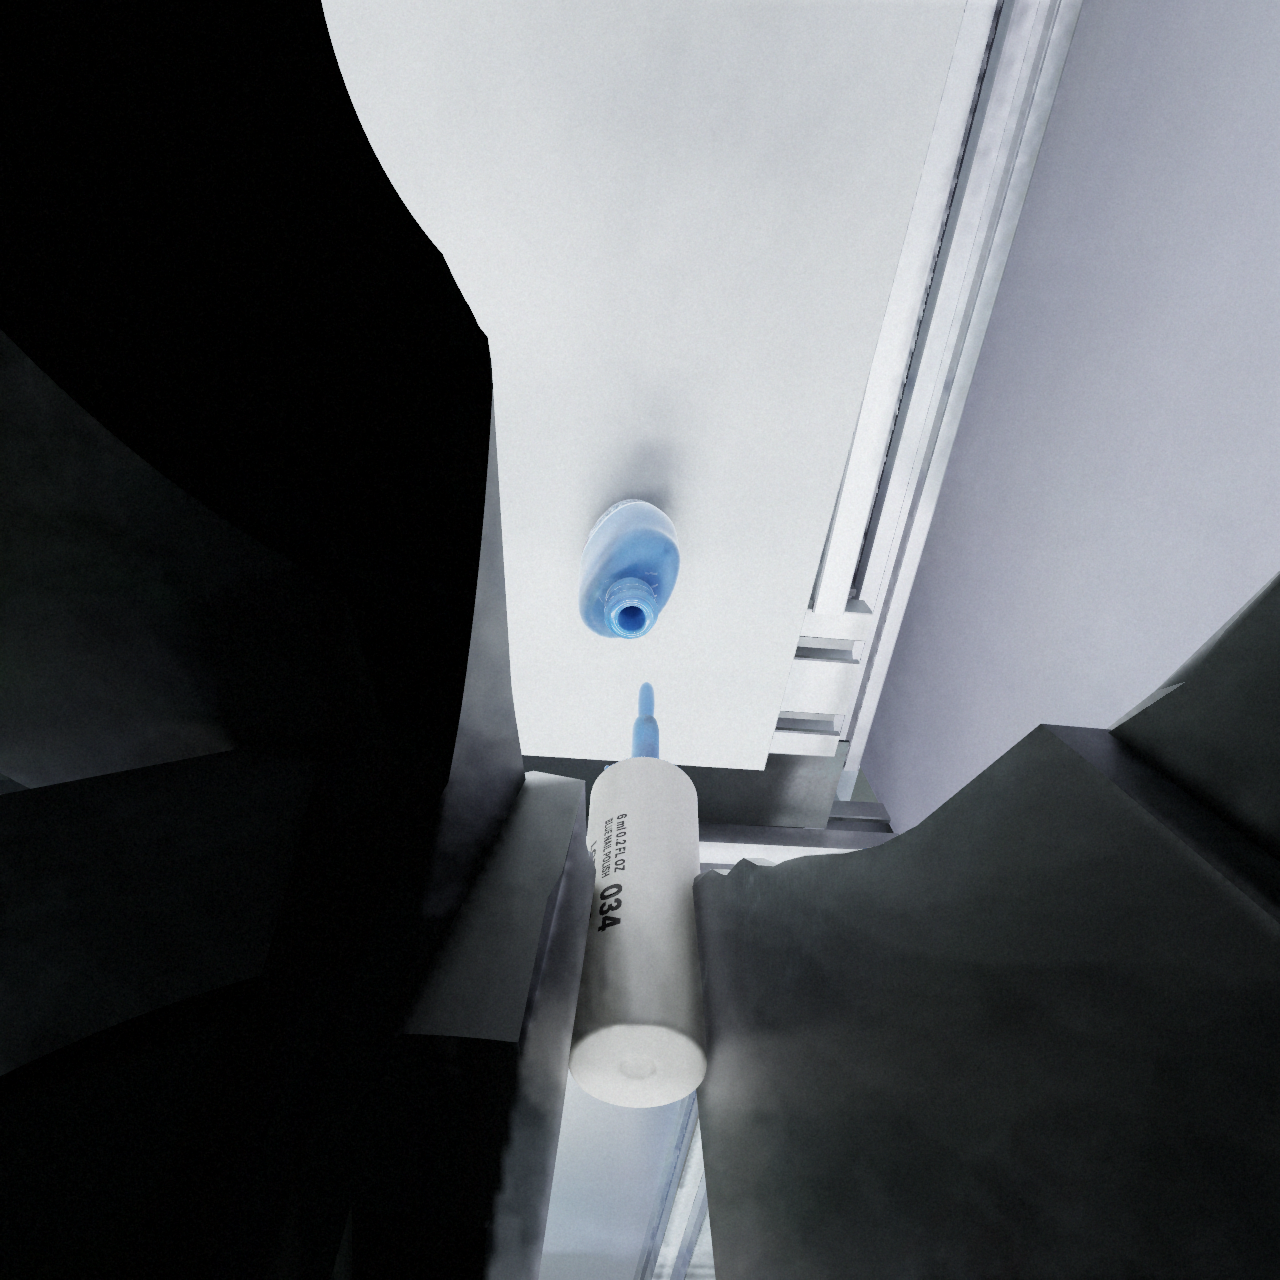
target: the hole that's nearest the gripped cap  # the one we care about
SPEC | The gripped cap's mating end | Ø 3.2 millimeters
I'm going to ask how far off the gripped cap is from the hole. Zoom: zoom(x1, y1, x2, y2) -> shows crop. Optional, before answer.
zoom(530, 560, 730, 760)
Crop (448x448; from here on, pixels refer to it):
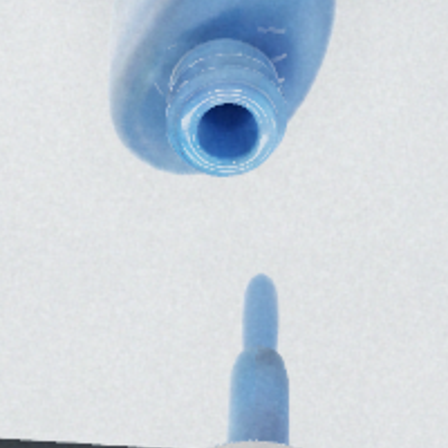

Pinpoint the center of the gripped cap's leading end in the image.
(261, 279)

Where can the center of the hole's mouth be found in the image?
(227, 132)

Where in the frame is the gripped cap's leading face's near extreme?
(260, 266)

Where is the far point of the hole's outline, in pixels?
(230, 159)

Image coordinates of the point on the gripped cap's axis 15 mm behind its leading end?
(258, 378)

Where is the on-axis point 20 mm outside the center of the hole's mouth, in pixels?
(235, 226)

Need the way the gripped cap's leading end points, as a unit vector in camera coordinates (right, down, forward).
[0.02, -0.47, 0.88]

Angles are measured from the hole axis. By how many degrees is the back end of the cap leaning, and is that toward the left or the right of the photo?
3.7°, toward the left.

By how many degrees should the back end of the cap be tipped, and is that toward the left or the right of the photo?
3.7°, toward the right.
